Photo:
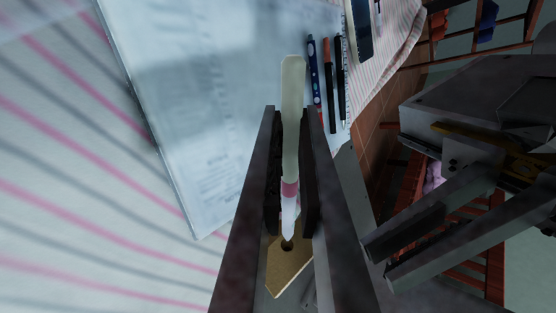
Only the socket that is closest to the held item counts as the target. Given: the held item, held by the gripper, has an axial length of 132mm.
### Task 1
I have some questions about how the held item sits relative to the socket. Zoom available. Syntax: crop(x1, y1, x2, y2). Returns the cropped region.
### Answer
crop(240, 200, 340, 300)
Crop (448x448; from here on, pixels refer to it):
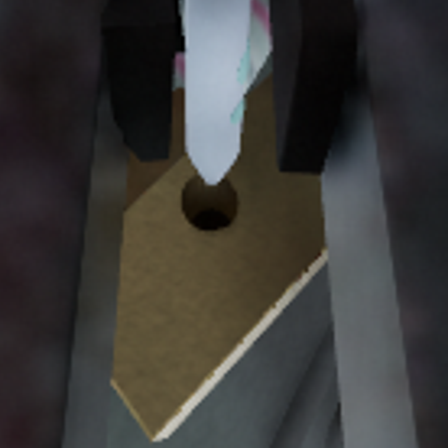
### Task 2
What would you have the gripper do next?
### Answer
Tilt the held item's back end 11° down in the image, pivoting on its leading end. Then guide it straight in.
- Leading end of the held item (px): (211, 176)
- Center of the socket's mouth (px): (209, 201)
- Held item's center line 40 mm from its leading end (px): (216, 54)
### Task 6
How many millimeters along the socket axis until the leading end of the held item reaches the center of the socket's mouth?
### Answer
Can't tell exactly from nearly end-on: probably 16 to 35 mm. A side view would settle it.
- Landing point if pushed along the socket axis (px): (213, 200)
